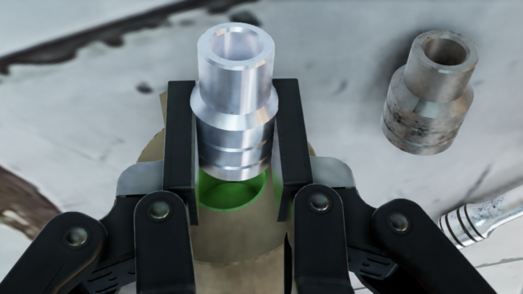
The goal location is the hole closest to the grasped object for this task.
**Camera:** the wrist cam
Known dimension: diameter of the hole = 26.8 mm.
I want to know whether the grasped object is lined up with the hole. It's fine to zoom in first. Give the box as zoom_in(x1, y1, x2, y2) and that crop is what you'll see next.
zoom_in(90, 0, 380, 290)
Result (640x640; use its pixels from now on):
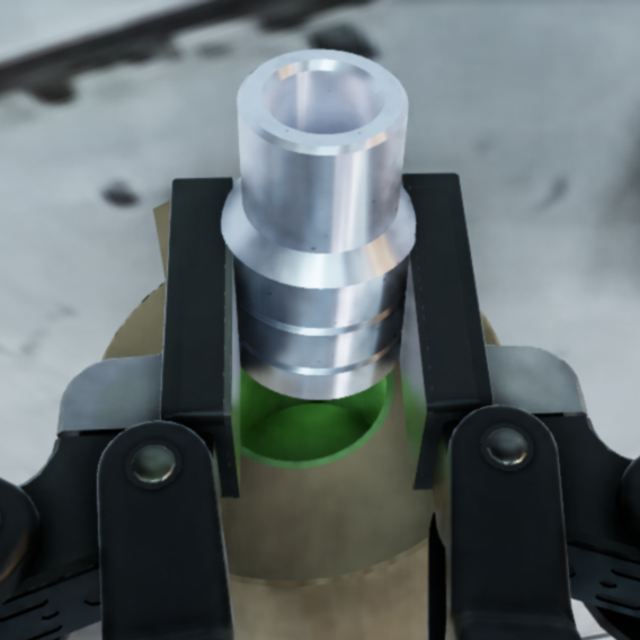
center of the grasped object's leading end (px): (317, 332)
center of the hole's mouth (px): (300, 386)
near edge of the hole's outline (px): (309, 460)
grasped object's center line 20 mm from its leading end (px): (319, 233)
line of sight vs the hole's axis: 34.6 degrees
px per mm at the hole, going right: 6.4
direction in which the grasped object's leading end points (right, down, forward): [-0.06, 0.66, 0.75]

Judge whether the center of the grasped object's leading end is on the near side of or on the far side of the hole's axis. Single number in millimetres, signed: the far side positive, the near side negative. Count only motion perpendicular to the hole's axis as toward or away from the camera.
0.4

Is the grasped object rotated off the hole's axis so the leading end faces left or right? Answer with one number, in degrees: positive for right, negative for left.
-5.0

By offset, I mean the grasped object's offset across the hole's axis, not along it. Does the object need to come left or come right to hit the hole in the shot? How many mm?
Left, 3.6 mm

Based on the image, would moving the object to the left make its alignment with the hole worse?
No

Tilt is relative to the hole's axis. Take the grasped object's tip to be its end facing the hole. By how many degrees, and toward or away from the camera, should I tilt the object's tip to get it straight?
3.1 degrees, away from the camera.

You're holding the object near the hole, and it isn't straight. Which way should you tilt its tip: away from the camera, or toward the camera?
away
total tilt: 5.9 degrees
